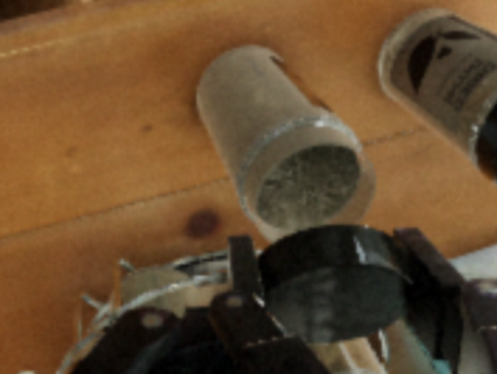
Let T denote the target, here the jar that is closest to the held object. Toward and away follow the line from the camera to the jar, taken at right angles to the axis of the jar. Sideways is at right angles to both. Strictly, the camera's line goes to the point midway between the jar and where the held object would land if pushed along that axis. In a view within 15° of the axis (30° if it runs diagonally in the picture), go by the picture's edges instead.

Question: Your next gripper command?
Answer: Tilt the held object's tail end 17° to the right and 10° toward the viewer, pivoting on its leading end. Shift the held object 8.6 mm to the right and 7.6 mm toward the viewer. Then slide it straight on.
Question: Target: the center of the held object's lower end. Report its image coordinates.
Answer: (326, 270)
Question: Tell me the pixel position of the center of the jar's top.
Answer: (315, 199)
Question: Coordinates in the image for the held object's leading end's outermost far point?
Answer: (351, 302)
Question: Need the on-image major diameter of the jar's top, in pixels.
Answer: 132 px
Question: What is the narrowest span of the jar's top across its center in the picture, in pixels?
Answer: 100 px
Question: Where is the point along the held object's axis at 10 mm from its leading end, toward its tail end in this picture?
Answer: (331, 300)
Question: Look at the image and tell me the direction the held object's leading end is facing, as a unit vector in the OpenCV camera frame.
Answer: [-0.02, -0.78, 0.63]
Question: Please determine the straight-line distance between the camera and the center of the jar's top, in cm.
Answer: 17.5 cm
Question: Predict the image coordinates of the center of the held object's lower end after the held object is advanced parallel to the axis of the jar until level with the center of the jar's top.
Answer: (301, 229)
